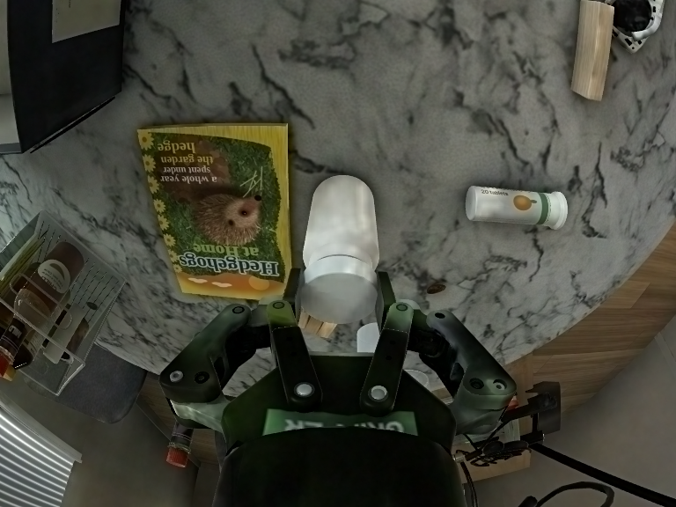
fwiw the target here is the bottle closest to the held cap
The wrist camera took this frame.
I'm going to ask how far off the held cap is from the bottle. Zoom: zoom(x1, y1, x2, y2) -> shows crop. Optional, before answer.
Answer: zoom(270, 210, 390, 330)
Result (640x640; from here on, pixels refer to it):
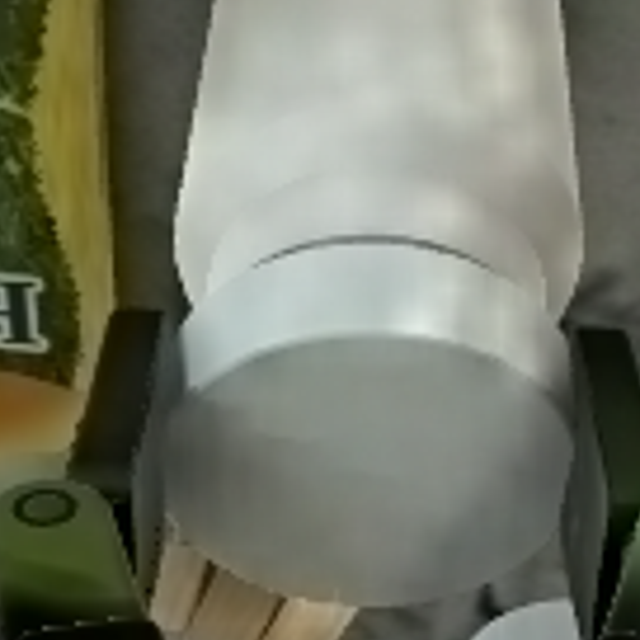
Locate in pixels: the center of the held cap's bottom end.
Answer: [369, 395]
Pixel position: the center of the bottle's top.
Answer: [373, 367]
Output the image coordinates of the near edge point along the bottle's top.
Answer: [378, 233]
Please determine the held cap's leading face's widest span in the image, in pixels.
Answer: 414
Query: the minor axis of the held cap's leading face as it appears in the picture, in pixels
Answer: 282
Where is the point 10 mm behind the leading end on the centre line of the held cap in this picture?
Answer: [369, 462]
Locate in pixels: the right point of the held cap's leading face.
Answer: [576, 399]
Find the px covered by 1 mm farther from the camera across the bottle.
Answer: 6.1
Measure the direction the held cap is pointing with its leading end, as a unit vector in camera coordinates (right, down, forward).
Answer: [0.01, -0.67, 0.74]
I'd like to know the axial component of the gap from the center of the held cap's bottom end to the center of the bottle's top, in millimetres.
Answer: 7
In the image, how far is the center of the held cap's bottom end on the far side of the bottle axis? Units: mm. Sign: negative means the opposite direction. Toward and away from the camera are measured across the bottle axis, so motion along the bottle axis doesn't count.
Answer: -2
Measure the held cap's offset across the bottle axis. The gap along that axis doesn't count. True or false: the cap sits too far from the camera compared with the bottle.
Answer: False
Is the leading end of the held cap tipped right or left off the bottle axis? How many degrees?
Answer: 1 degree left
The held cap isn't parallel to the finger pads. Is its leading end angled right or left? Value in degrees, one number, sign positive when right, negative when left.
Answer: 0
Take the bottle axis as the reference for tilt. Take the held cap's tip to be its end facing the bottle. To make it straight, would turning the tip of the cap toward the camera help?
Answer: No
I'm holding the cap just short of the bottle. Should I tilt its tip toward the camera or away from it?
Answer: Away from the camera.
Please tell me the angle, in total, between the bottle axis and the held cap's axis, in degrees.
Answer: 2
